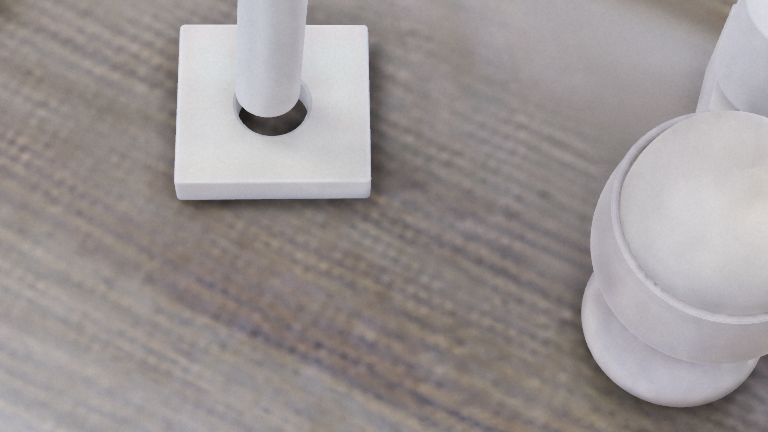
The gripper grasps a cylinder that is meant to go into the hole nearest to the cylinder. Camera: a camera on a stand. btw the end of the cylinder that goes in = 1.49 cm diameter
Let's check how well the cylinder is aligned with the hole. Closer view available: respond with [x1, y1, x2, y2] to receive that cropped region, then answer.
[160, 0, 360, 200]
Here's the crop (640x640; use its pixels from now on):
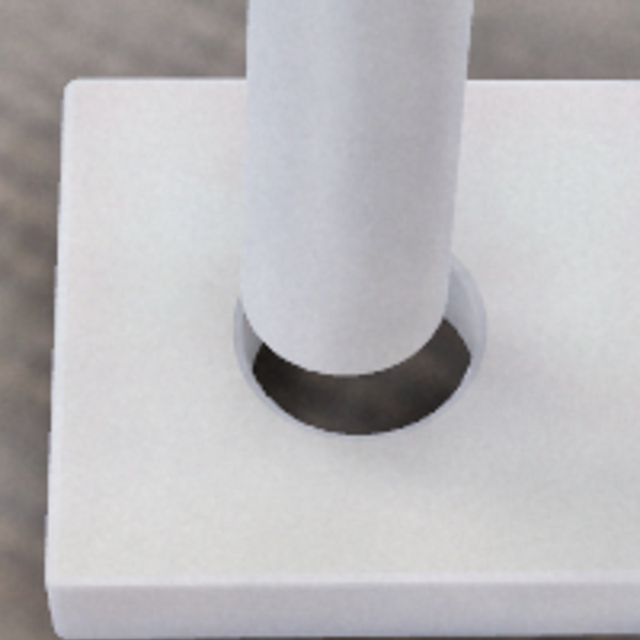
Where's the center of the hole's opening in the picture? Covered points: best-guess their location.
(360, 329)
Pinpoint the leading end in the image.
(344, 291)
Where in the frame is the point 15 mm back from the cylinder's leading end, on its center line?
(348, 169)
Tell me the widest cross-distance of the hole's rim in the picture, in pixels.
234
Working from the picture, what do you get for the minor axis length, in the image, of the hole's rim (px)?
203
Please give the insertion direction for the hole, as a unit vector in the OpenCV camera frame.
[-0.04, 0.43, 0.90]
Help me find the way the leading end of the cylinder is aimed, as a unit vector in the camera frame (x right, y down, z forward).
[-0.08, 0.50, 0.86]
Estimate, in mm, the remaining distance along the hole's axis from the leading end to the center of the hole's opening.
9 mm
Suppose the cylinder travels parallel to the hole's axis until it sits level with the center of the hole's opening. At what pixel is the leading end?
(348, 352)
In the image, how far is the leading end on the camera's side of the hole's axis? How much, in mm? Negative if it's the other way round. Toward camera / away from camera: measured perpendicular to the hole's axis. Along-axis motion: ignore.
+2
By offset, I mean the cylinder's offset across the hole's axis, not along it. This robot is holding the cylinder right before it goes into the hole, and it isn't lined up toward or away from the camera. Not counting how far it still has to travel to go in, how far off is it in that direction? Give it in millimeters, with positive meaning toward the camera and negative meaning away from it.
+2 mm
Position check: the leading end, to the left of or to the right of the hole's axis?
left
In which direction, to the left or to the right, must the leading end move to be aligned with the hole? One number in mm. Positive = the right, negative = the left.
+1
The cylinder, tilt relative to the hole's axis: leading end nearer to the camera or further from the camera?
nearer
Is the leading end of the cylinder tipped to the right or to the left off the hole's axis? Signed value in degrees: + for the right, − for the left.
-3
